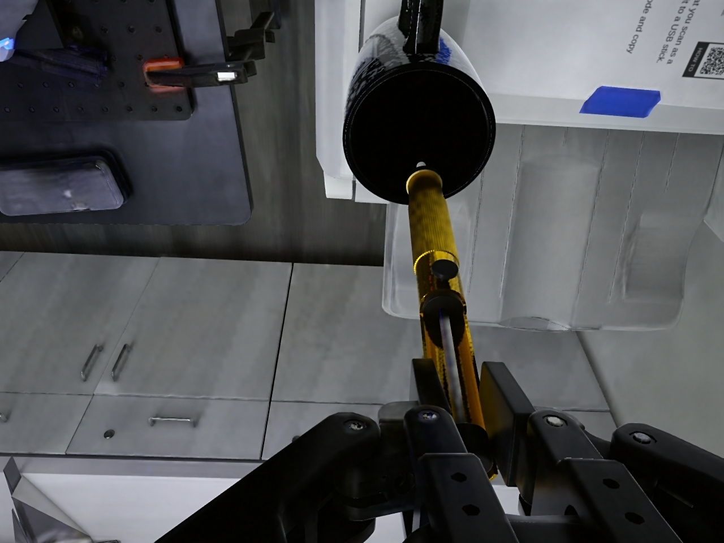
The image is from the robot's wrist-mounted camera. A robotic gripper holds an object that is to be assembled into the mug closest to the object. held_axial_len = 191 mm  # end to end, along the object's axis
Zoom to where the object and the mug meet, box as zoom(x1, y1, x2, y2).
zoom(230, 40, 530, 340)
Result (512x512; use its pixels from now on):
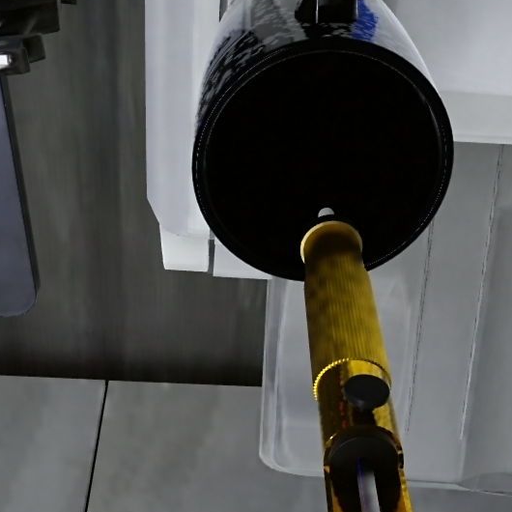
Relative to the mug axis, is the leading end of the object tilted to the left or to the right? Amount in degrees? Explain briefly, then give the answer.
Leading end at (326, 214)
50 mm back along its center line: (338, 293)
If it were straight, that would be at (339, 295)
The difference has a component of 0.8 px to the left
At about 3.39 px/mm, that's 0.8 / 3.39 = 0.2 mm
Its back end leans asin(0.2 / 50) = 0° that way
=> 0°
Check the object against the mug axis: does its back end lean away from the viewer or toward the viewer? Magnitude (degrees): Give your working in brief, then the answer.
Leading end at (326, 214)
50 mm back along its center line: (338, 293)
If it were straight, that would be at (339, 295)
The difference has a component of 2.6 px toward the viewer
At about 2.79 px/mm, that's 2.6 / 2.79 = 0.9 mm
Its back end leans asin(0.9 / 50) = 1° that way, so its leading end points away from the viewer
=> Toward, 1°
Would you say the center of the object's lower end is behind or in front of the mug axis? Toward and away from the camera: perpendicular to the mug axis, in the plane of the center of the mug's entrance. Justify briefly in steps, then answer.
Leading end at (326, 214), mug at (321, 173)
Gap along the axis ≈ 2.0 mm
Pushed straight in, it lands at (325, 211)
Its miss has a component of 38.1 px away from the viewer
Scale that way ≈ 2.67 px/mm
Offset = 38.1 / 2.67 = 14.3 mm
=> Behind
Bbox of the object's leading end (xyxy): [318, 207, 334, 221]
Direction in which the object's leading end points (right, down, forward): [0.02, -0.63, 0.78]
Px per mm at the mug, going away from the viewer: 2.8
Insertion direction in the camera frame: [0.01, -0.64, 0.76]
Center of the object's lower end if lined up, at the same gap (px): (322, 176)
